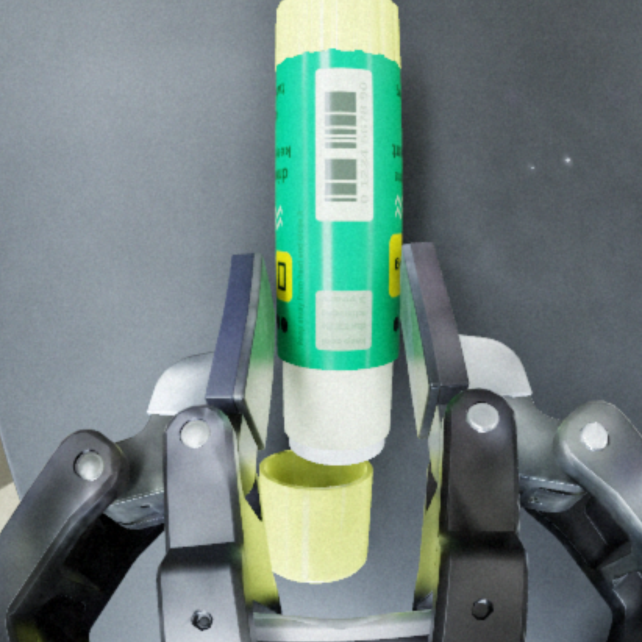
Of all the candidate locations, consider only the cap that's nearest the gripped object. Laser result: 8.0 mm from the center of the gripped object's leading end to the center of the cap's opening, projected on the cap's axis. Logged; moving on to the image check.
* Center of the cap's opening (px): (315, 466)
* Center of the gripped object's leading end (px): (336, 443)
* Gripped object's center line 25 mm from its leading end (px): (338, 352)
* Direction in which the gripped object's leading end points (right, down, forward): [0.00, 0.99, 0.12]
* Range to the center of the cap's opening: 13.3 cm
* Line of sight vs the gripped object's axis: 63°
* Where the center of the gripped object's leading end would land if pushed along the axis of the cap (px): (335, 471)
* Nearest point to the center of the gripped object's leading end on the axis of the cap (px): (316, 439)

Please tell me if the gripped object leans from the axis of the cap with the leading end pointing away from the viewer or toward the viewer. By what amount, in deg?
7° away

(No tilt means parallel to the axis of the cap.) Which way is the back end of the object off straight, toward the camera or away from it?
Toward the camera, by 7°.

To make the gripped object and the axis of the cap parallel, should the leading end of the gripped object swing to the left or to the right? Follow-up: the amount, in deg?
1° left

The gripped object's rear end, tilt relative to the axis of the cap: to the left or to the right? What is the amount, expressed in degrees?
1° left

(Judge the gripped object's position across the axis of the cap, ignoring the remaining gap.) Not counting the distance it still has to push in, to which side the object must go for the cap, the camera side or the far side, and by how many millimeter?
To the far side, 3.1 mm.
